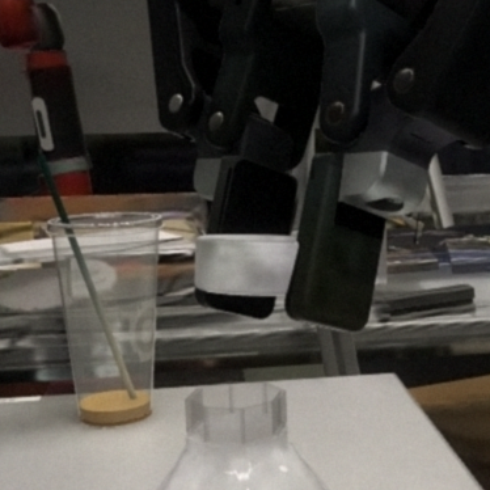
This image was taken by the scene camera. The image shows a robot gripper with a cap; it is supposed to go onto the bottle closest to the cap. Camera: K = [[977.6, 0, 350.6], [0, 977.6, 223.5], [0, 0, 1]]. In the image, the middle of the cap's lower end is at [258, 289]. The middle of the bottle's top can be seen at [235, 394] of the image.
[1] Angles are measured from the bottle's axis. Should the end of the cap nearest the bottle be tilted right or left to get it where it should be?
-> right
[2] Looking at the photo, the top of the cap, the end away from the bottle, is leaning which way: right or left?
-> right
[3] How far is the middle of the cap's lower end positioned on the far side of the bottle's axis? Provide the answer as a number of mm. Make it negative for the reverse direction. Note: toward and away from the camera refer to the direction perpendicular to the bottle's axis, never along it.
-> -6.5
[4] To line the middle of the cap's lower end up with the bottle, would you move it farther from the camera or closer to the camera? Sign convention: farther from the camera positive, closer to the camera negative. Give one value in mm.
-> 6.5
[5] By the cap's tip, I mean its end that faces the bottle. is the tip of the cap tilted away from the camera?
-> no
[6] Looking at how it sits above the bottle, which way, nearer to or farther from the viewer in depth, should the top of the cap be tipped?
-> Toward the viewer
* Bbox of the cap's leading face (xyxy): [194, 282, 322, 296]
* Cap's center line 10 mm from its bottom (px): [259, 246]
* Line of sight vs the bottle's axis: 73°
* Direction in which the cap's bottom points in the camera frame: [-0.03, 1.00, 0.03]
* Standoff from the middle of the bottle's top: 26.8 mm
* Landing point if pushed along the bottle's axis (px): [262, 400]
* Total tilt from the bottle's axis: 6°
